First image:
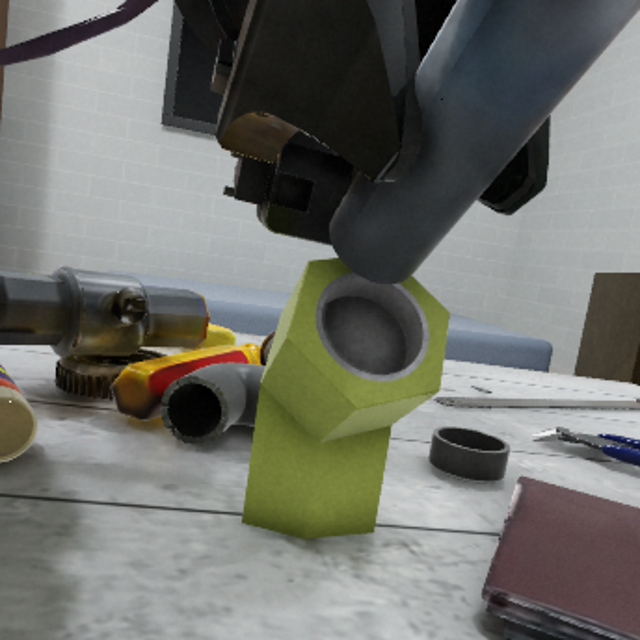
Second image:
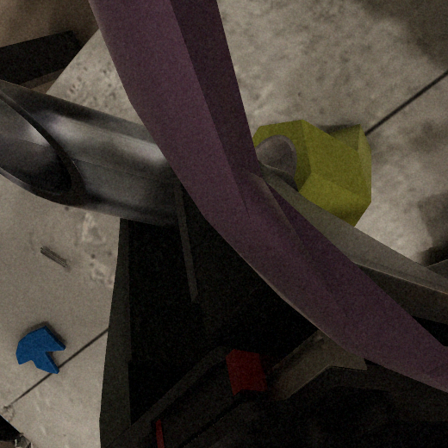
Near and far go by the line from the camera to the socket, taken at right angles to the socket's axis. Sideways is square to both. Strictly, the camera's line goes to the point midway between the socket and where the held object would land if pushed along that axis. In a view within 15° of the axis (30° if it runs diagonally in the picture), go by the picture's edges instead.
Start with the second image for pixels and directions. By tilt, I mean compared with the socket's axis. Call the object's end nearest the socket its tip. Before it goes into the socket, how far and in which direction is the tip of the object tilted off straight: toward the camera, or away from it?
2° away from the camera

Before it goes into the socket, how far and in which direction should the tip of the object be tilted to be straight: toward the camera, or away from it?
2° toward the camera

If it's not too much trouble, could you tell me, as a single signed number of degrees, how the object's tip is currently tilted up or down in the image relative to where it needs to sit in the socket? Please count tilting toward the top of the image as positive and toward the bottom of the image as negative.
+6°

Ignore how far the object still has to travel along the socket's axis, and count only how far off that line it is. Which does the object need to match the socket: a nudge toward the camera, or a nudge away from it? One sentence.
It needs a nudge away from the camera.

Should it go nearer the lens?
No

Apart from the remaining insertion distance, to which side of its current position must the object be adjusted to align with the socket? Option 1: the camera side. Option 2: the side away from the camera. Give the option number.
2

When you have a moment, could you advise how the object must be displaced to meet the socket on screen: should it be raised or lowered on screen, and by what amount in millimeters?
Raised, 9.8 mm

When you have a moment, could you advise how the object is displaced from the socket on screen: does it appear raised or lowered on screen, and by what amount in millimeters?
Lowered, 9.8 mm
